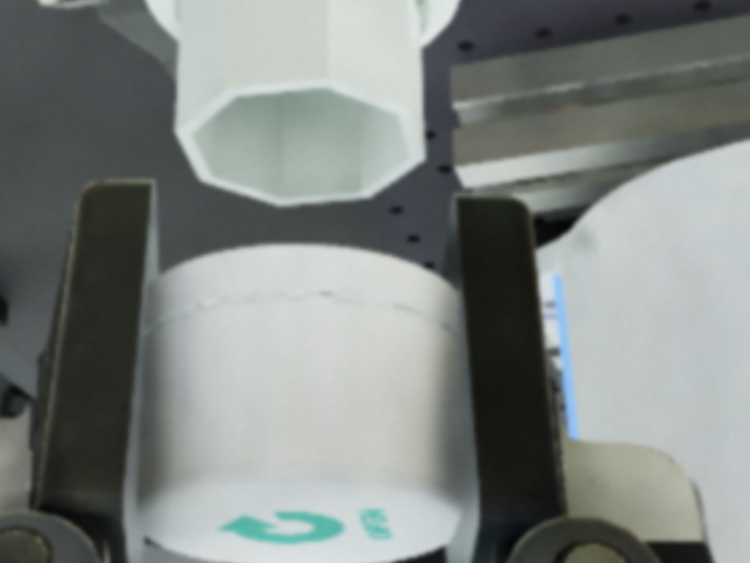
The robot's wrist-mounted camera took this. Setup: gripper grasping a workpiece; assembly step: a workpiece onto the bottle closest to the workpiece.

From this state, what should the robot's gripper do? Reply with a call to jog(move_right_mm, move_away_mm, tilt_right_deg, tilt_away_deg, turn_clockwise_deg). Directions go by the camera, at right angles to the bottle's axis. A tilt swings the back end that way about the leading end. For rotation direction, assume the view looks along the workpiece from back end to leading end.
jog(-0.2, 2.4, 1, -1, 0)
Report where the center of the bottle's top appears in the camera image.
[301, 146]
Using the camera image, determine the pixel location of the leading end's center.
[303, 310]
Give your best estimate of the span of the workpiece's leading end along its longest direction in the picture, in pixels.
326
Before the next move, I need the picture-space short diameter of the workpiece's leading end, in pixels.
130
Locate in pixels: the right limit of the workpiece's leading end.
[465, 312]
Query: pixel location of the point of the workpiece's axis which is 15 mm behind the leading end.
[301, 467]
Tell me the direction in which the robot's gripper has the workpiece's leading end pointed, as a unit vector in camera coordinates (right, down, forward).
[-0.02, -0.91, 0.41]
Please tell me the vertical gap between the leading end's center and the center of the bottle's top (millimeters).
18.8
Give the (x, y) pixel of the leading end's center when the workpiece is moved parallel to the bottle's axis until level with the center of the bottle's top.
[303, 133]
